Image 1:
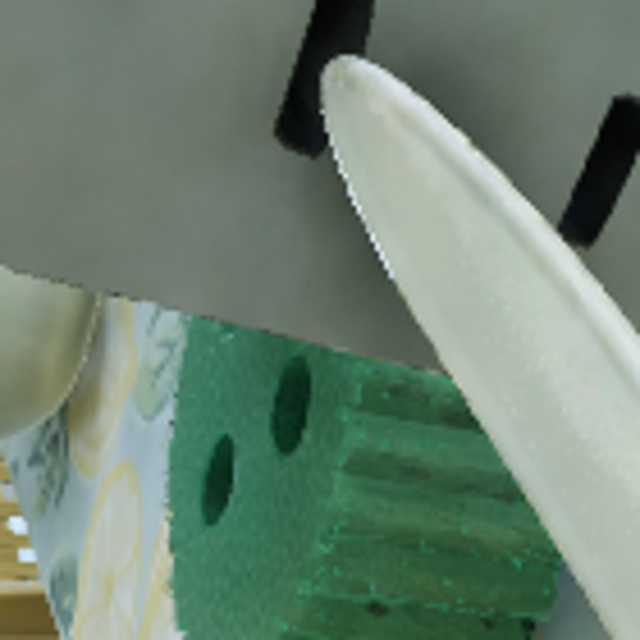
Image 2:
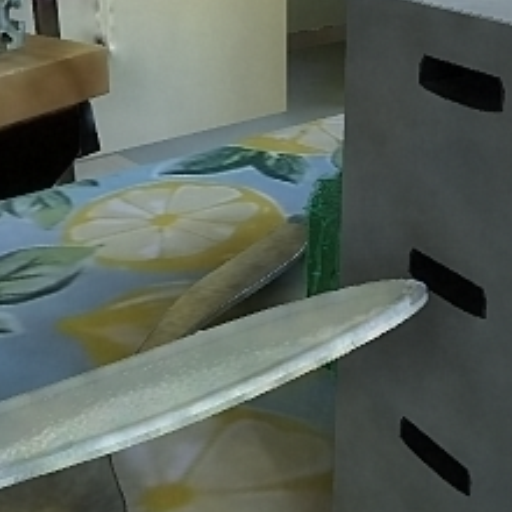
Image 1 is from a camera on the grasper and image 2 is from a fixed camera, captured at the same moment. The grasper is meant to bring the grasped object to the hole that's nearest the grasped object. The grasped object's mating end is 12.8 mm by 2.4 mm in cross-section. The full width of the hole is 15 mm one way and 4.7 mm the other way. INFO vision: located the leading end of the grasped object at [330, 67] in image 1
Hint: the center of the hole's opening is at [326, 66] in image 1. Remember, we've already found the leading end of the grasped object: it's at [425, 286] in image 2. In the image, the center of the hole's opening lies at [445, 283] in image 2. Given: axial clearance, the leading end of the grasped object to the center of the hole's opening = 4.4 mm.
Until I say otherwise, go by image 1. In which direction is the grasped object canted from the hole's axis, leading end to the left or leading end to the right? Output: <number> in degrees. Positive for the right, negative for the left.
-7
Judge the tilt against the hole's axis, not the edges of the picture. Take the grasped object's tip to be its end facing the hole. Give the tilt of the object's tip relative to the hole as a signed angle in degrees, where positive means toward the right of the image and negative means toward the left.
-7°
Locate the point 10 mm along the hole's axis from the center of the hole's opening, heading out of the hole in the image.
[355, 108]
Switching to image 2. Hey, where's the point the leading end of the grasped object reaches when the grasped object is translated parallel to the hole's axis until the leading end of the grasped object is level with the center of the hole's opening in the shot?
[451, 279]
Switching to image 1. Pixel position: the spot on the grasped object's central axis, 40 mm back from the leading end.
[562, 394]
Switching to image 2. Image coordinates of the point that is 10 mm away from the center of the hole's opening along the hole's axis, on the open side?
[384, 298]
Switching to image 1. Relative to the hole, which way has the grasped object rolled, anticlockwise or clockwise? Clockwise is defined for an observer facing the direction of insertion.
Clockwise
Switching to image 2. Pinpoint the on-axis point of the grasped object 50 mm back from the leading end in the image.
[79, 420]
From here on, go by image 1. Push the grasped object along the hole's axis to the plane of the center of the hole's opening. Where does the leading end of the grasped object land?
[318, 49]
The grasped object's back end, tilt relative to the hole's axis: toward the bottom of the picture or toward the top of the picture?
Down
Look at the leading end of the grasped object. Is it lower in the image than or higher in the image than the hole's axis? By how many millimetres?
Higher, 1.5 mm
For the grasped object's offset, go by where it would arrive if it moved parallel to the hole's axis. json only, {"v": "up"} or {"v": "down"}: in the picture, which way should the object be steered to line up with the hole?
{"v": "down"}
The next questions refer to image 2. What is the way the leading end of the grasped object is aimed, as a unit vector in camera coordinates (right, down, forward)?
[0.93, -0.35, 0.06]
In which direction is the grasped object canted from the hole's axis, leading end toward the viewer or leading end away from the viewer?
Toward
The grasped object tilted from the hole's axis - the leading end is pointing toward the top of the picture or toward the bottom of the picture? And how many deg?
Up, 7 degrees
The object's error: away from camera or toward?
Toward the camera.
